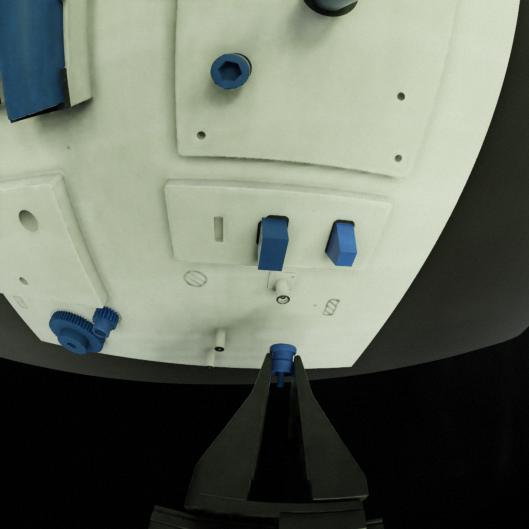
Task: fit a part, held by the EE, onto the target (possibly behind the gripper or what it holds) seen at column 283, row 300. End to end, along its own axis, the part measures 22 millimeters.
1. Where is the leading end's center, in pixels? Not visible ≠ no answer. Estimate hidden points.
(283, 347)

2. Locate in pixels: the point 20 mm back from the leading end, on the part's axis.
(280, 383)

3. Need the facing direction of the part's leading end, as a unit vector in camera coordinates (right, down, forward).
[0.09, -0.81, 0.58]

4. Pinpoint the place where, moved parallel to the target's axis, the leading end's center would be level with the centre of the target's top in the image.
(279, 300)

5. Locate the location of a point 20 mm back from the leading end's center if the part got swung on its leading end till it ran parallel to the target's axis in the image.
(285, 381)

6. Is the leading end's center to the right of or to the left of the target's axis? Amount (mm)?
Left, 2 mm

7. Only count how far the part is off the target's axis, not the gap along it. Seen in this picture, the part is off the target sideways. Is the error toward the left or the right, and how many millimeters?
Toward the left, 2 mm

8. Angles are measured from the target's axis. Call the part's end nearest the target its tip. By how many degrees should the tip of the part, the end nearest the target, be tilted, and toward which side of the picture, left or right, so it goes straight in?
7.4° to the left

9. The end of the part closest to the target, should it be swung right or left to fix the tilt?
It should be swung left.

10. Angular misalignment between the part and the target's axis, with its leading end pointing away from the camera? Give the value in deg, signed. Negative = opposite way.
-9.6
